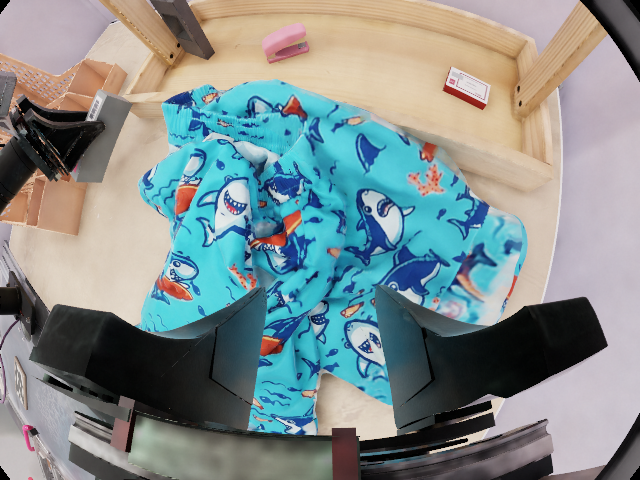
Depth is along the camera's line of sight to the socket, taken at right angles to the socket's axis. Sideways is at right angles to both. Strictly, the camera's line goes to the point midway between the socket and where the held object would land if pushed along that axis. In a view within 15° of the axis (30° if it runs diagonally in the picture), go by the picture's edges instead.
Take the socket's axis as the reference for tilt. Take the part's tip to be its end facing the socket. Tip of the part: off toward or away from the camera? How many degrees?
Toward, 9°

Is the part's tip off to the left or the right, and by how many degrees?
The left, 11°
